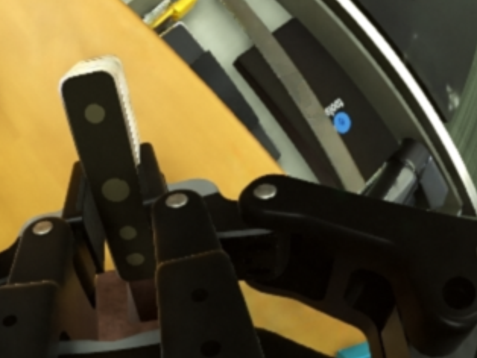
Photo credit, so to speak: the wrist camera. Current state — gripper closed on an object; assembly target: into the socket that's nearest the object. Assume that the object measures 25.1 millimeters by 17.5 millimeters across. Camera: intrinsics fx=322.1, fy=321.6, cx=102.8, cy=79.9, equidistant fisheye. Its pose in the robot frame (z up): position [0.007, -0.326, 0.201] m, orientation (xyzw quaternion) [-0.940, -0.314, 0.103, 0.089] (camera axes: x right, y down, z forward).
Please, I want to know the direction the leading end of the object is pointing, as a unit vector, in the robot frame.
[0.69, -0.58, -0.44]

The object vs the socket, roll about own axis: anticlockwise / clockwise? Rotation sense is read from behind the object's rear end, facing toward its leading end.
clockwise

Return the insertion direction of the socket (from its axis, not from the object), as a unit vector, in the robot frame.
[0.68, -0.59, -0.44]

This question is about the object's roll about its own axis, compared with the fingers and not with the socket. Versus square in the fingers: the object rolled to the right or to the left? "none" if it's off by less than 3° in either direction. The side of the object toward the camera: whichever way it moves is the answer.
left

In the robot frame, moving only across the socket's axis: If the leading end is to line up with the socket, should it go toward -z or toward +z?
+z

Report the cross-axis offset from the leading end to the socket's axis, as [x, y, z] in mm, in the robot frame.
[2.9, -2.3, 7.6]

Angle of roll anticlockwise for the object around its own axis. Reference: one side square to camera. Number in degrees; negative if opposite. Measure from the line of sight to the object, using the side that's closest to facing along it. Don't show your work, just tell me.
-10

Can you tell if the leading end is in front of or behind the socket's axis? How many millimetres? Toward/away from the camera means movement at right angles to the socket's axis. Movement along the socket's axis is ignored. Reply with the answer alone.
behind, 8.4 mm

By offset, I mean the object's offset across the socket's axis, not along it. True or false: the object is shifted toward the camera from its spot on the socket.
False

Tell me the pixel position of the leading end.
(142, 260)

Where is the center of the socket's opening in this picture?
(149, 296)

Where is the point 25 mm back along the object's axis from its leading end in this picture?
(129, 212)

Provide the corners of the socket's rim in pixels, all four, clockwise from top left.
(126, 278), (168, 270), (176, 316), (128, 324)

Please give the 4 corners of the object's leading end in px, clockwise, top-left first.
(125, 243), (158, 238), (161, 279), (122, 284)

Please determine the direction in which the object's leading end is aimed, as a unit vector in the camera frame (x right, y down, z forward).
[0.24, 0.95, 0.19]

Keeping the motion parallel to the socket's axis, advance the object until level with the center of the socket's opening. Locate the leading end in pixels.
(148, 282)

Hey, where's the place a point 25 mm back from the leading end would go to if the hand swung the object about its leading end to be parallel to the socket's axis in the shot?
(129, 212)
